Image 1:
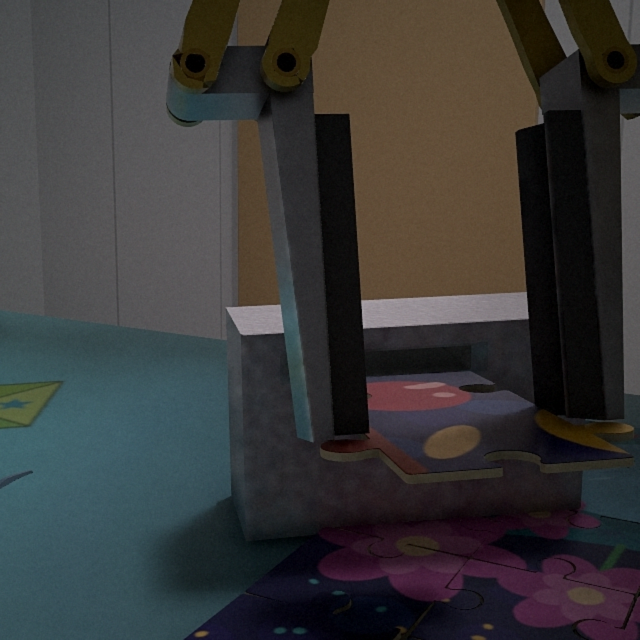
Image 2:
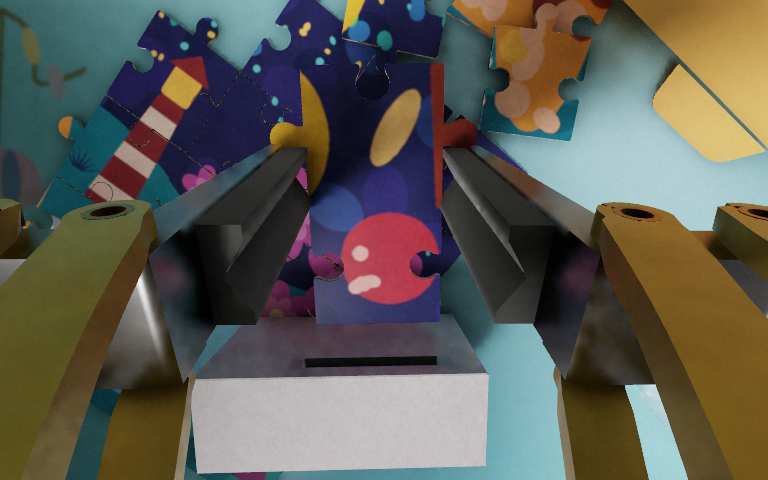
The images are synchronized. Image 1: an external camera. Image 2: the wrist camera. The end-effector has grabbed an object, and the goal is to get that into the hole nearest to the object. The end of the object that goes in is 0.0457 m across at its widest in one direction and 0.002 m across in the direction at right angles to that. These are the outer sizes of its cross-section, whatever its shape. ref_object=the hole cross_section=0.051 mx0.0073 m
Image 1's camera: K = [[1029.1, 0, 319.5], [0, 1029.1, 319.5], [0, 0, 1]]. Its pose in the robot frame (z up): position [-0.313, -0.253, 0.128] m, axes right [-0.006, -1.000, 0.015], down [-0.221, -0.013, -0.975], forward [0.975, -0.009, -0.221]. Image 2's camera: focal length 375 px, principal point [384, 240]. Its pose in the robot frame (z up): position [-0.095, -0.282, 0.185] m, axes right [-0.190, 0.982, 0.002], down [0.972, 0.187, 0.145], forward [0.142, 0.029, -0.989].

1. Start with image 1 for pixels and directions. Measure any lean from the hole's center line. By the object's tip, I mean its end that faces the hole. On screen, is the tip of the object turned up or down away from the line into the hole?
down

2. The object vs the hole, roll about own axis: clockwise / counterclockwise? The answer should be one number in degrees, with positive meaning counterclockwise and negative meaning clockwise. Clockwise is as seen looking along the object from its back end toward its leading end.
-0.8

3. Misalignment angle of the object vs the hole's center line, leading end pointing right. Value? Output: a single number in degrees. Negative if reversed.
-0.7

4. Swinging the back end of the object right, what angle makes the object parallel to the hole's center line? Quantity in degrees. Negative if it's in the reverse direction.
-0.7

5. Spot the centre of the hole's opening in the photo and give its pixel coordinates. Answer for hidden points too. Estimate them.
[386, 362]

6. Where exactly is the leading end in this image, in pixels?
[390, 379]

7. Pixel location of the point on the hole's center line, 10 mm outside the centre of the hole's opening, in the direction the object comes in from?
[395, 372]

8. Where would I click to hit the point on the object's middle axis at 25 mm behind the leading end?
[419, 398]

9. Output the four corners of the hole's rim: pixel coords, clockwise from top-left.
[297, 355], [471, 345], [470, 369], [298, 381]

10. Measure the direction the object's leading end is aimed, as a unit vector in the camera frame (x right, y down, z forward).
[-0.21, -0.14, 0.97]

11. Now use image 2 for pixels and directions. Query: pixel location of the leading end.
[378, 322]

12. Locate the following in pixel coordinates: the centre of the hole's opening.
[371, 361]

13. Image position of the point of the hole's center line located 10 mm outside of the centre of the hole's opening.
[370, 336]

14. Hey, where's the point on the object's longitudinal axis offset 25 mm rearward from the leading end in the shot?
[376, 257]

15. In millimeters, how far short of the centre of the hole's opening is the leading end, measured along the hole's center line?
15.3 mm

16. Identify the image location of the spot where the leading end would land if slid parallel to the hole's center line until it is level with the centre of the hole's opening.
[378, 361]

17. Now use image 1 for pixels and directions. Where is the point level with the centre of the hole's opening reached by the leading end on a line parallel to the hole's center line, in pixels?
[376, 364]
